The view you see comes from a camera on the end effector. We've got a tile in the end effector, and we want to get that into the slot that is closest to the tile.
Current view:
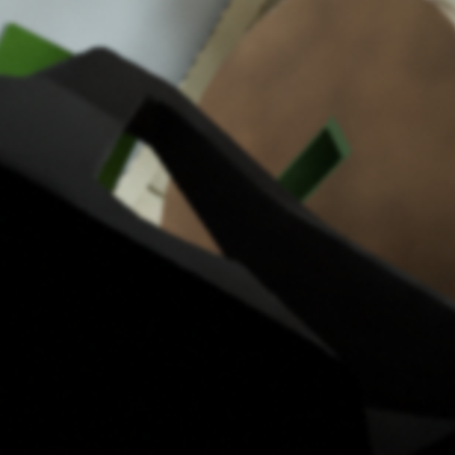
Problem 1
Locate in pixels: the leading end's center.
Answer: [118, 169]
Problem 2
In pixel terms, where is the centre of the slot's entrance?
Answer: [282, 196]
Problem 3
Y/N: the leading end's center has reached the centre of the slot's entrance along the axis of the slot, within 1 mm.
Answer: no
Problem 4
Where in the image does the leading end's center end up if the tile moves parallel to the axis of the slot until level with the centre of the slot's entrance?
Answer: [276, 210]
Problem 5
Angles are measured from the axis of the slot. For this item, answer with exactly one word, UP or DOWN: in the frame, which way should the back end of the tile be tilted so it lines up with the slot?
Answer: DOWN
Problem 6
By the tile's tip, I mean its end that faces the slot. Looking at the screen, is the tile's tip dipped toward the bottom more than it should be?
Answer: Yes
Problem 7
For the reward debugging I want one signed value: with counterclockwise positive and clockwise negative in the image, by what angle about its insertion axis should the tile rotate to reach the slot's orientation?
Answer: -31°
